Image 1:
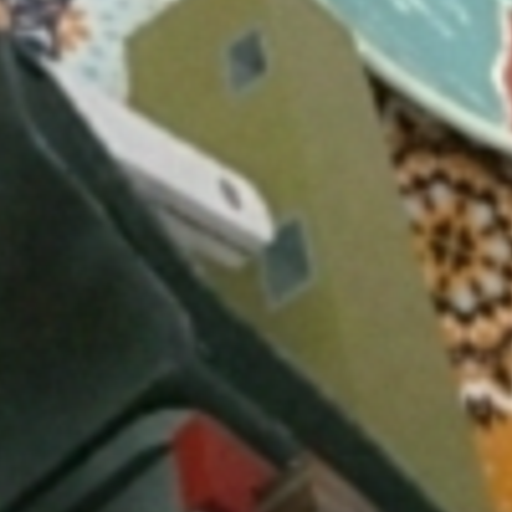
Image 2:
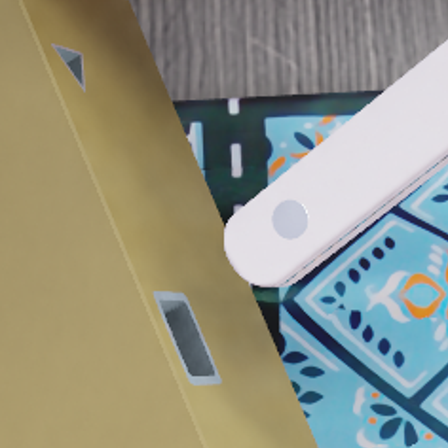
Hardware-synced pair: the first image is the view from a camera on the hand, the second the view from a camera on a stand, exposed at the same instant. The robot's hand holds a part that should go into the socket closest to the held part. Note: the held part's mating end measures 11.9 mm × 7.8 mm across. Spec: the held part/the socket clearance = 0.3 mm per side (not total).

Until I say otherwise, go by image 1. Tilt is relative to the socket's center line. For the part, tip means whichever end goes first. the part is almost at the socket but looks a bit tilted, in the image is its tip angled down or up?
its tip is angled up.

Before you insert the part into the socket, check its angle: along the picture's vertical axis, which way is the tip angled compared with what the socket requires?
Up

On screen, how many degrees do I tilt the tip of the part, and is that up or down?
5°, down

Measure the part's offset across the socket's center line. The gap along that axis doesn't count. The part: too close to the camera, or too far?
Too close

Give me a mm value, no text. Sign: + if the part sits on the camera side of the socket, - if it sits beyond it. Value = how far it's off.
5.7

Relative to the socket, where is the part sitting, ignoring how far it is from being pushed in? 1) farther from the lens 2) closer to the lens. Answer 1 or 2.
2

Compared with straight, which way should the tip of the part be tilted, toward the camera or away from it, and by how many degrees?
Toward the camera, 8°

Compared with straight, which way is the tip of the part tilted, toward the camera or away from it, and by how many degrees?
Away from the camera, 8°

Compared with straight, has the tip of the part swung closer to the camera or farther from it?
farther
